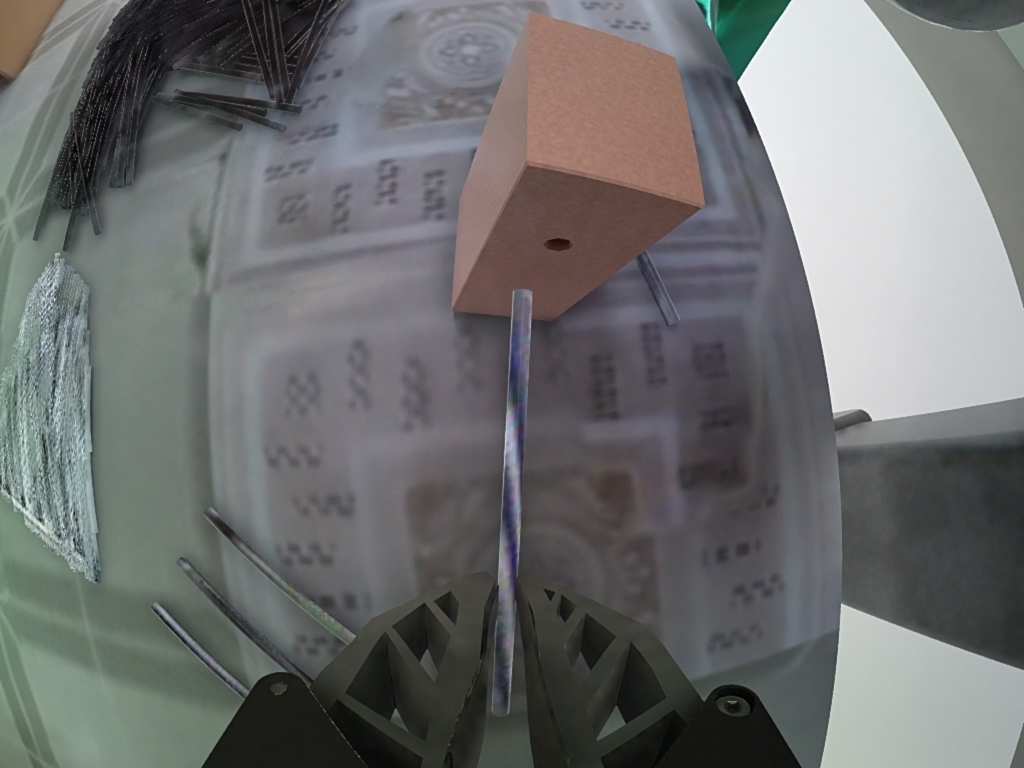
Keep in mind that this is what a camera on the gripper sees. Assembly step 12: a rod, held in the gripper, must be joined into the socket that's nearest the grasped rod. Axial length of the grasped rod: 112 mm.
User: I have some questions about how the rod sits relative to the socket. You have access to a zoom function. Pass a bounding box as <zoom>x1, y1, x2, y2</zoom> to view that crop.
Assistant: <zoom>390, 200, 600, 410</zoom>
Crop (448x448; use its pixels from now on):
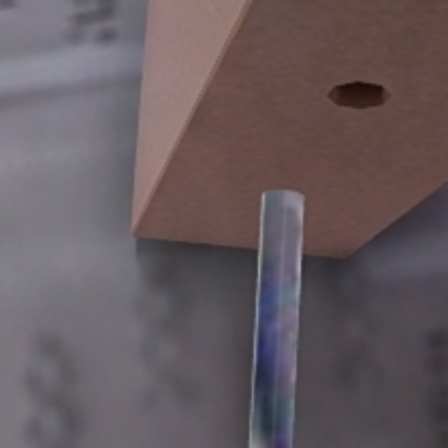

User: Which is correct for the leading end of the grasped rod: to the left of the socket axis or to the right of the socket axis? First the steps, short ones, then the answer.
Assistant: Leading end at (283, 195), socket at (359, 95)
Gap along the axis ≈ 10.1 mm
Pushed straight in, it lands at (285, 114)
Its miss has a component of 74.1 px left
Scale that way ≈ 8.74 px/mm
Offset = 74.1 / 8.74 = 8.5 mm
So: Left

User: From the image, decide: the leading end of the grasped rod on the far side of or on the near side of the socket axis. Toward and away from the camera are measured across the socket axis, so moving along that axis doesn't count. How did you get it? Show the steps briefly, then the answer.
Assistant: Leading end at (283, 195), socket at (359, 95)
Gap along the axis ≈ 10.1 mm
Pushed straight in, it lands at (285, 114)
Its miss has a component of 20.5 px to the far side
Scale that way ≈ 3.66 px/mm
Offset = 20.5 / 3.66 = 5.6 mm
So: Far side

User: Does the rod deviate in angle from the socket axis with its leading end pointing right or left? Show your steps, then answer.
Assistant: Leading end at (283, 195)
20 mm back along its center line: (274, 369)
If it were straight, that would be at (278, 367)
The difference has a component of 4.8 px left
At about 9.05 px/mm, that's 4.8 / 9.05 = 0.5 mm
Its back end leans asin(0.5 / 20) = 1° that way, so its leading end points right
So: Right

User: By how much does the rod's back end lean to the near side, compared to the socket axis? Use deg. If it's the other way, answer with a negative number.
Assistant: -5

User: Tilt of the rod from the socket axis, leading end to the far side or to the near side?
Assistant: Near side
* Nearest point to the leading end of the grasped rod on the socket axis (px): (359, 178)
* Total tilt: 5°
